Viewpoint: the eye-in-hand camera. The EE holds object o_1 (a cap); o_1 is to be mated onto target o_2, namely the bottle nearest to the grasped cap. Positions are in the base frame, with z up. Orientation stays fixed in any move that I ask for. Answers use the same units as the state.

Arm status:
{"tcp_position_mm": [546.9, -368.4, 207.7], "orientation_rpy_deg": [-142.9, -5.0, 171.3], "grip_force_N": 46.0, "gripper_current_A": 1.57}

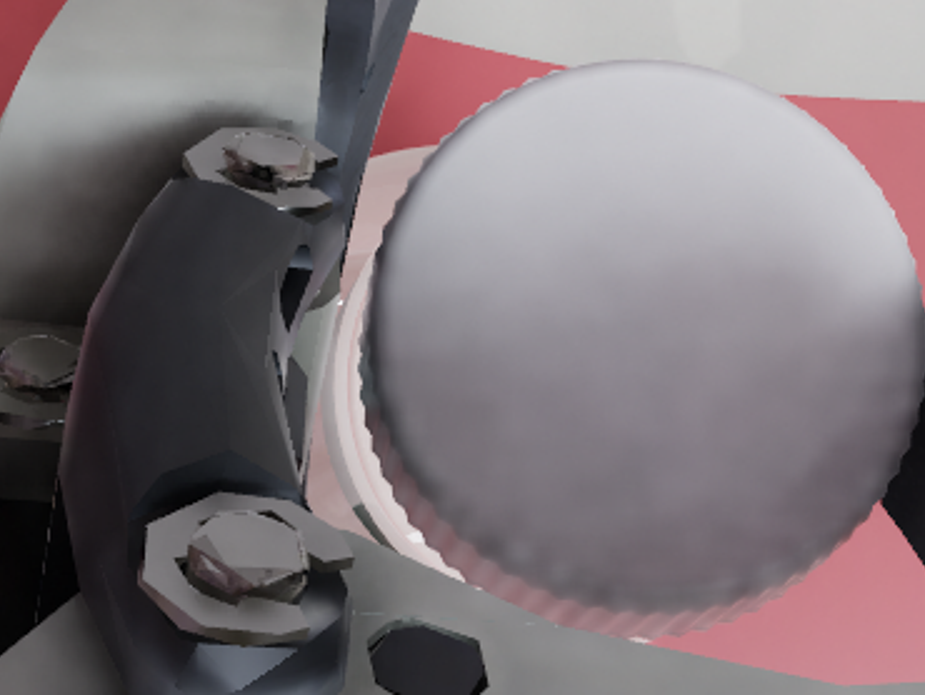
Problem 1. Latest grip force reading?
46.0 N
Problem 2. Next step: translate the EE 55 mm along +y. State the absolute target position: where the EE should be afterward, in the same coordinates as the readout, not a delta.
[546.9, -313.4, 207.7]
